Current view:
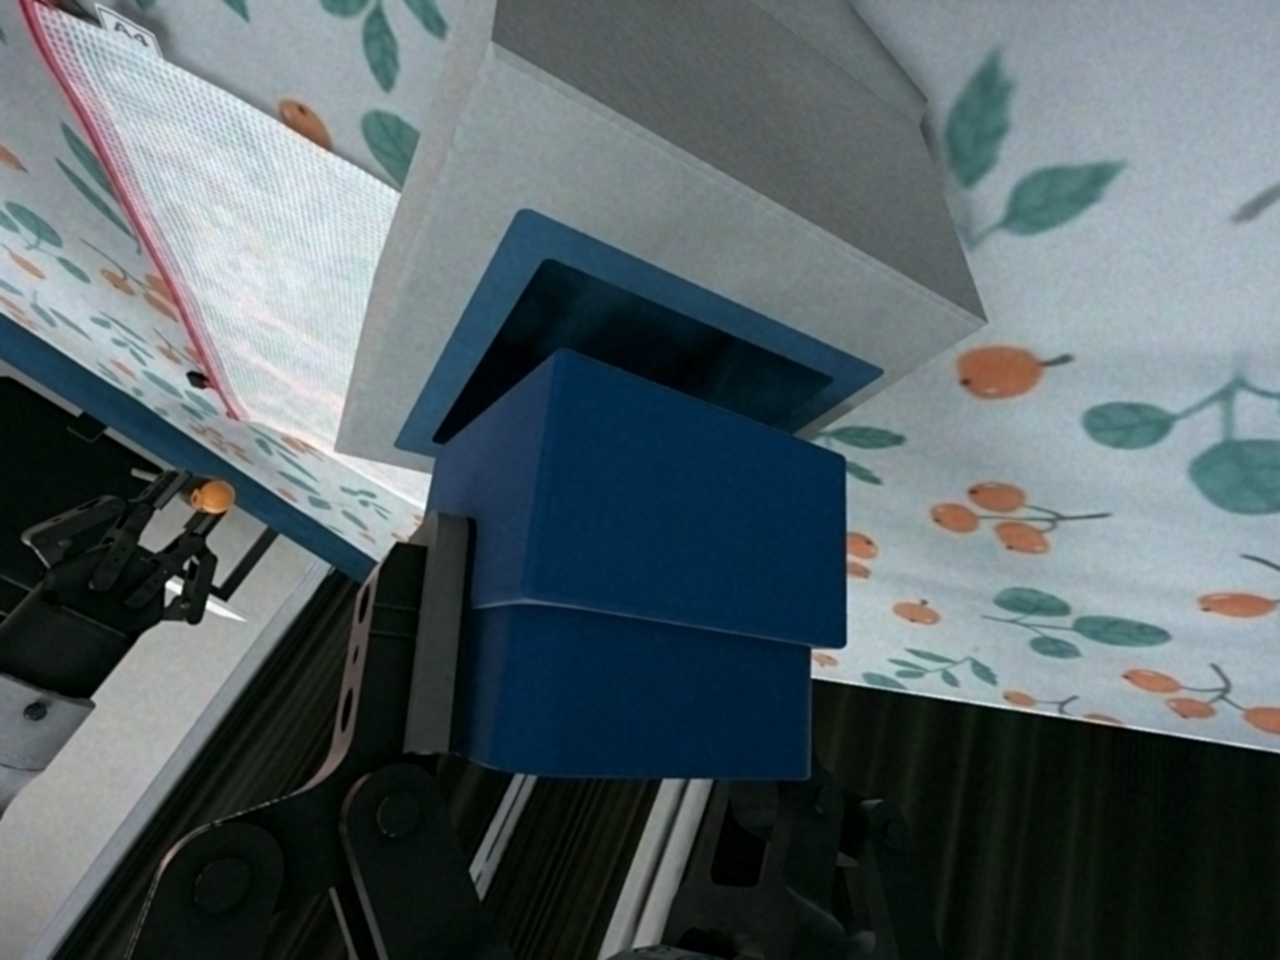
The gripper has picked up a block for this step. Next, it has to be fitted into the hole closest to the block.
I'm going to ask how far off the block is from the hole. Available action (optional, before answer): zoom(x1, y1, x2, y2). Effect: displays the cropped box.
zoom(230, 180, 1010, 960)
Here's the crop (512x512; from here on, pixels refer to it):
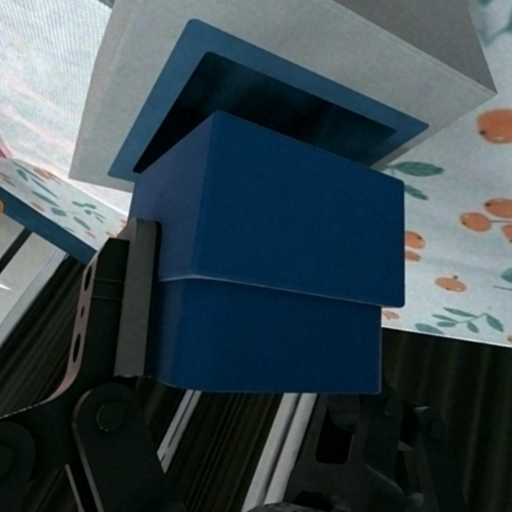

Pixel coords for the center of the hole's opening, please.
(256, 152)

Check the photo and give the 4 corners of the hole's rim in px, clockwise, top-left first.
(206, 49), (398, 130), (284, 210), (131, 171)

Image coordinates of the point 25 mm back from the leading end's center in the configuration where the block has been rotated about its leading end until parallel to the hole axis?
(262, 251)

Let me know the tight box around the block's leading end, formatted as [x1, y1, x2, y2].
[134, 106, 406, 216]

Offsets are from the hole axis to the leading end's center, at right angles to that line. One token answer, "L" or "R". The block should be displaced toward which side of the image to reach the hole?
L

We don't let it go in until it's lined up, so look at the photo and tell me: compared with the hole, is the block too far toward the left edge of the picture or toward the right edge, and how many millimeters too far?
Toward the right edge, 1 mm

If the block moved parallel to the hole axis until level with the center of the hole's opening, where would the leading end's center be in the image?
(260, 153)

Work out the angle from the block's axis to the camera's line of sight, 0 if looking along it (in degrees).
70

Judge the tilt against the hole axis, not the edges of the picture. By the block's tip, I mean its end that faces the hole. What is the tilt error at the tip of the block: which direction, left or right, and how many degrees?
Right, 6°

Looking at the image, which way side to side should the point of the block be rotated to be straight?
Left

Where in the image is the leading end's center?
(261, 177)

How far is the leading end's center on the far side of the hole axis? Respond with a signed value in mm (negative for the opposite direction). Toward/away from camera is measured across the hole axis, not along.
+1

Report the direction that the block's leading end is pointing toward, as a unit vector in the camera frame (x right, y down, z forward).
[0.09, -0.95, 0.30]

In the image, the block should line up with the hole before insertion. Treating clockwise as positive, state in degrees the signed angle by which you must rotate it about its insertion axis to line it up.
-2°

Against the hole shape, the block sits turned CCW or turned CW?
CW

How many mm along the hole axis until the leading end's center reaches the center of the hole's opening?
9 mm

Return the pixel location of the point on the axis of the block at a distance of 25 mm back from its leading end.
(252, 255)

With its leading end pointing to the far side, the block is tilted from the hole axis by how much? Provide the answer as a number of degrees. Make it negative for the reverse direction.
-10

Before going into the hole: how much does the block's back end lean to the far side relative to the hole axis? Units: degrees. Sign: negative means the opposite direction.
+10

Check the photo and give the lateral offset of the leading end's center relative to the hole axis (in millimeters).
2
